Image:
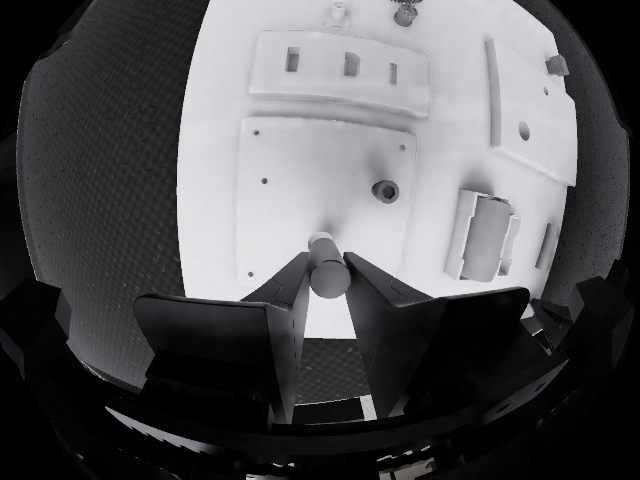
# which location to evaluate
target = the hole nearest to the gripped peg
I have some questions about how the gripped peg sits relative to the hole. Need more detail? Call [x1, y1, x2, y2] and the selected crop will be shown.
[260, 210, 370, 320]
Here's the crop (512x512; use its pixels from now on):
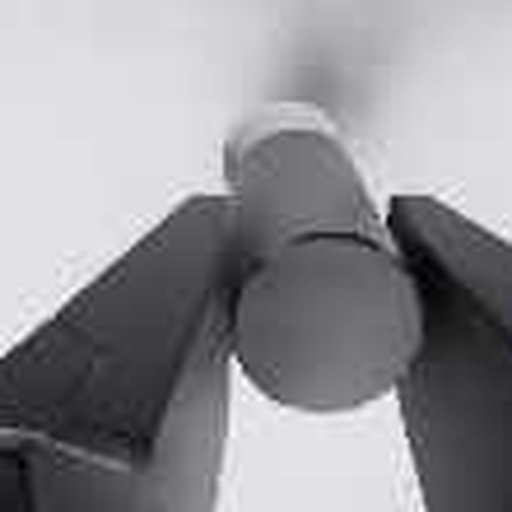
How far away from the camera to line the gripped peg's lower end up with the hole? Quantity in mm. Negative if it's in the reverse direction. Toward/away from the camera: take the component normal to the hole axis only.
-1
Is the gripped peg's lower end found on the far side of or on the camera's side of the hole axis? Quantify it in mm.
1 mm to the far side
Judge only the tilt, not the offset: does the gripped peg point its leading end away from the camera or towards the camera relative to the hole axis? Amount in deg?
5° away
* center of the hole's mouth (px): (286,163)
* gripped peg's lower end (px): (295,190)
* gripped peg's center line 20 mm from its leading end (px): (305,233)
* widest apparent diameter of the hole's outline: 128 px
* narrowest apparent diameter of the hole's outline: 121 px
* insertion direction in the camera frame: [-0.05, -0.27, 0.96]
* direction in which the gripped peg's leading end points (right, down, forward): [-0.04, -0.18, 0.98]
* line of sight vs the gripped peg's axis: 14°
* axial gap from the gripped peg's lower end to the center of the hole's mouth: 10 mm
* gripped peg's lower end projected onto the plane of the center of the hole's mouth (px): (290,166)
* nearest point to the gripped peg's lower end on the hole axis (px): (291,187)
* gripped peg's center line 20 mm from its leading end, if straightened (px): (307,249)
